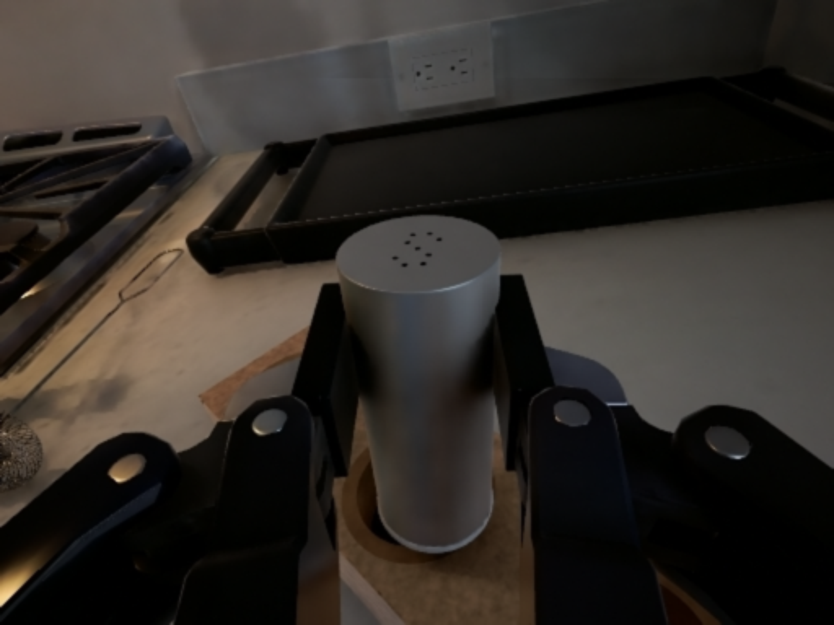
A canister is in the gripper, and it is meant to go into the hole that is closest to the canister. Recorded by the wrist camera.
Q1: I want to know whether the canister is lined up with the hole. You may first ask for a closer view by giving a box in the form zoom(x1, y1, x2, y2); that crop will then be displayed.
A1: zoom(160, 115, 670, 625)
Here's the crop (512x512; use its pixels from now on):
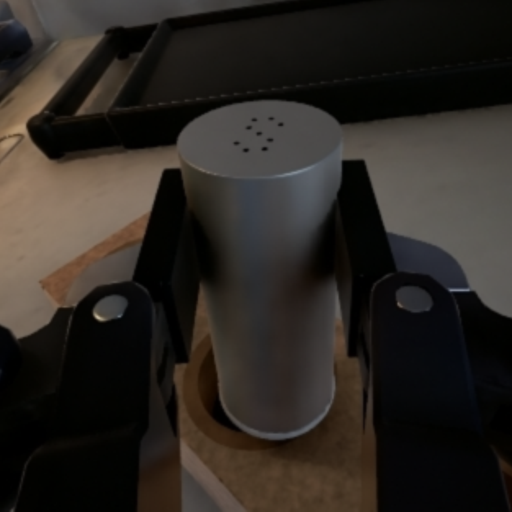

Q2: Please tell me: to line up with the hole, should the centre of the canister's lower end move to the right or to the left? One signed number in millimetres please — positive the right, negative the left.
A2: -4.2

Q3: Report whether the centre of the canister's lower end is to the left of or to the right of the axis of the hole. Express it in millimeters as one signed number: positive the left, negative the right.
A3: -4.2

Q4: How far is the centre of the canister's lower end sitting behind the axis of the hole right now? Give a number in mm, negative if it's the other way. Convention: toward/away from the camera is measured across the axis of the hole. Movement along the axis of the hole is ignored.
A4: -10.3

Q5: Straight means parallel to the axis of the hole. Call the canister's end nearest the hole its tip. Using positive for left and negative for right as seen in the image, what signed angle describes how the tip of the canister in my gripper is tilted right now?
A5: 5°

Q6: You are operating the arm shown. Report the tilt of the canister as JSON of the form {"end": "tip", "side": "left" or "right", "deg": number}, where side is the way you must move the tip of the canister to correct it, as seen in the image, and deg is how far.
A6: {"end": "tip", "side": "right", "deg": 5}
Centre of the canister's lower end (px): (276, 384)
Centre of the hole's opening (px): (258, 371)
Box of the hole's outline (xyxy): [197, 321, 320, 432]
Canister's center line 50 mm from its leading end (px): (267, 251)
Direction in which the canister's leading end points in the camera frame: [0.06, 0.82, 0.57]
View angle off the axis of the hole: 35°
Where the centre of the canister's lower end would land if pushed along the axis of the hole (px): (279, 397)
